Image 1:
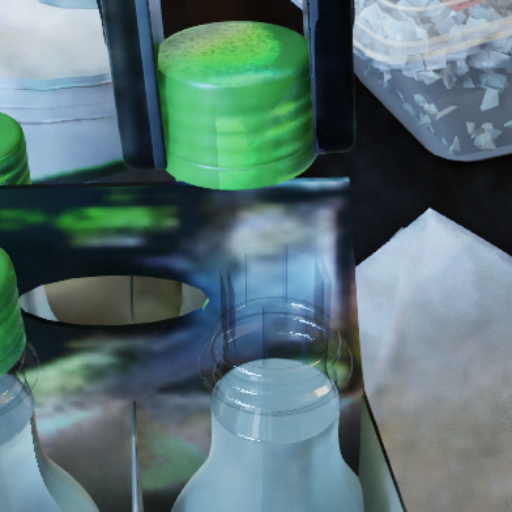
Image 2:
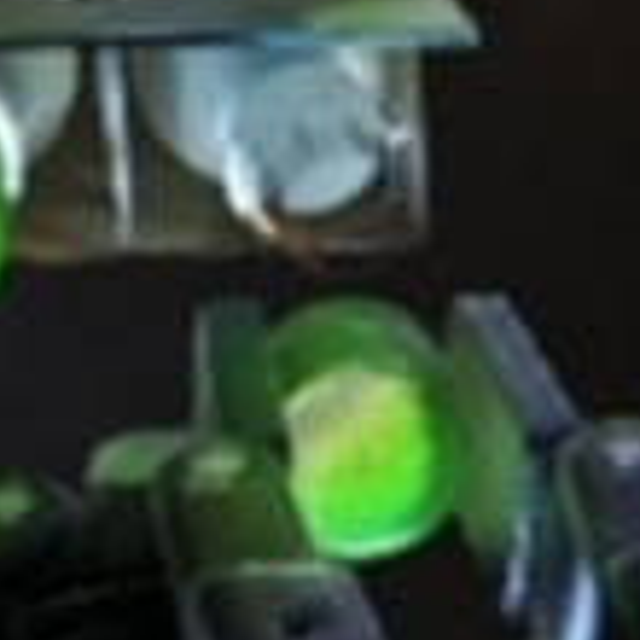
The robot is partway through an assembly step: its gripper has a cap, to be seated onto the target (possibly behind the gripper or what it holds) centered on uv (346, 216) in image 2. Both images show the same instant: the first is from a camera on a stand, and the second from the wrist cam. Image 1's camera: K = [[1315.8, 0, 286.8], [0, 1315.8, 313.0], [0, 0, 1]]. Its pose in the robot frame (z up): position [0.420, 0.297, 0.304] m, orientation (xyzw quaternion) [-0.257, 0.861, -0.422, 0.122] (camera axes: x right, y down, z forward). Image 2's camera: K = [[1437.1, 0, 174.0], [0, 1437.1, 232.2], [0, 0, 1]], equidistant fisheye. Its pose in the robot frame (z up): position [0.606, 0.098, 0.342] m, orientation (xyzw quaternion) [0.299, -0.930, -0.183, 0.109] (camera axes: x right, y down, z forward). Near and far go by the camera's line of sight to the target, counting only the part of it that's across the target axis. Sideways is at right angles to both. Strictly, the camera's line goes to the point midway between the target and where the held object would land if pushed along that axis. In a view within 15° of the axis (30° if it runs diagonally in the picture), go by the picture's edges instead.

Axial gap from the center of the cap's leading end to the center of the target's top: 31.8 mm
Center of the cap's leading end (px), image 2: (341, 395)
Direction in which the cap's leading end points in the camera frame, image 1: [0.02, 0.83, 0.56]
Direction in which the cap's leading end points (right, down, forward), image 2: [-0.07, -0.34, 0.94]
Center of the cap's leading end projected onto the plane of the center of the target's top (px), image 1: (241, 309)
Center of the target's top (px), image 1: (275, 274)
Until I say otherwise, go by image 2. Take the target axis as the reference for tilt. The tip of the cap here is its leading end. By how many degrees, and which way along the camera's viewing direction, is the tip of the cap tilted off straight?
4° away from the camera
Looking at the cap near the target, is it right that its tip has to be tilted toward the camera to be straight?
Yes
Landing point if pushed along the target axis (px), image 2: (297, 281)
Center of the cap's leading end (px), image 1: (238, 152)
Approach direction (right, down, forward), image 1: [-0.01, 0.79, 0.61]
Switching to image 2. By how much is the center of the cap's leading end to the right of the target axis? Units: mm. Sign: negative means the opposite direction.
-10.1
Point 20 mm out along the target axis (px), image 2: (378, 278)
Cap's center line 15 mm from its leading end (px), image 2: (364, 454)
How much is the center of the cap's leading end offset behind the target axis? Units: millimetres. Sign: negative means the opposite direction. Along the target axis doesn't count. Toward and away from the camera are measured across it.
6.3
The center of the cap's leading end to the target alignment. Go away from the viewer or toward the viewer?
Toward
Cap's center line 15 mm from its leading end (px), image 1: (234, 65)
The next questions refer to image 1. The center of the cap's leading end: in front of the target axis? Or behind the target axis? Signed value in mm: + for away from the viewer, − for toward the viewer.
-10.1
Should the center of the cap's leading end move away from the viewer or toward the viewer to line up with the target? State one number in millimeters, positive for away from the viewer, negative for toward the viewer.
10.1
